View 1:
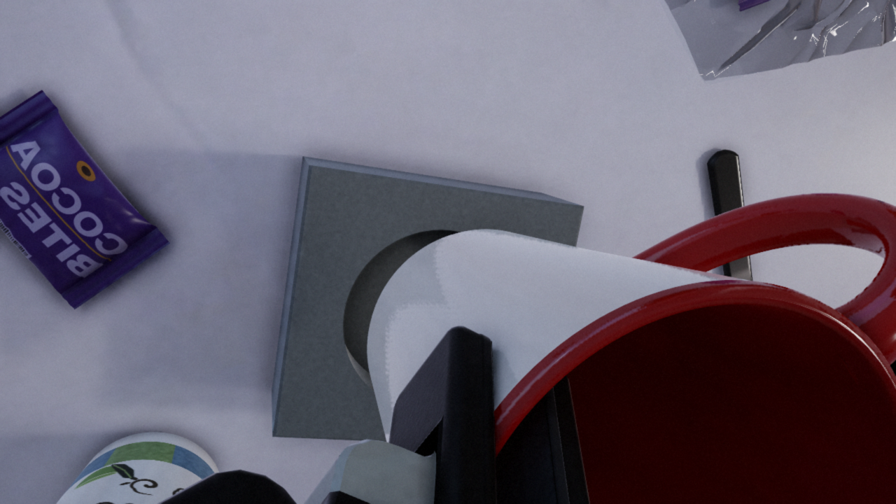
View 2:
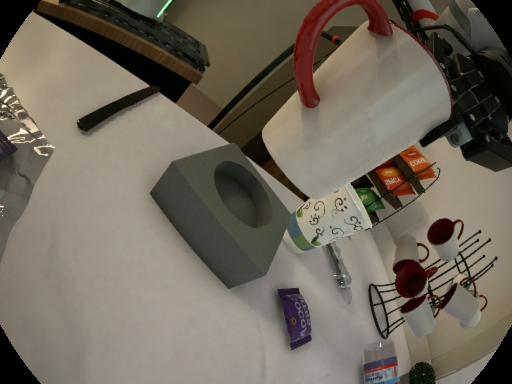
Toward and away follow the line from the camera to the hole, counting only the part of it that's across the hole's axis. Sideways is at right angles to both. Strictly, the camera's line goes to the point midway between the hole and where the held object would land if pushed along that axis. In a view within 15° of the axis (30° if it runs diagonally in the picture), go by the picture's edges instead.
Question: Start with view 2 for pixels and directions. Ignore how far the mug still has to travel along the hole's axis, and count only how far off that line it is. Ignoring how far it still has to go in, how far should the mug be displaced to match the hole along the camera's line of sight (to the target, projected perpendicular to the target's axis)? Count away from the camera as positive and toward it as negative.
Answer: +11.6 mm
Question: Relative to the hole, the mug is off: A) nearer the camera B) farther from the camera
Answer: A
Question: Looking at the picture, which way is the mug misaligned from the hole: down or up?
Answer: Down
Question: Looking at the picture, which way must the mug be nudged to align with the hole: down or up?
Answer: Up
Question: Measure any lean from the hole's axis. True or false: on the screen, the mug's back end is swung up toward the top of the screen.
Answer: True
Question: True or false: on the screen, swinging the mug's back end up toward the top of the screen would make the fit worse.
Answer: True
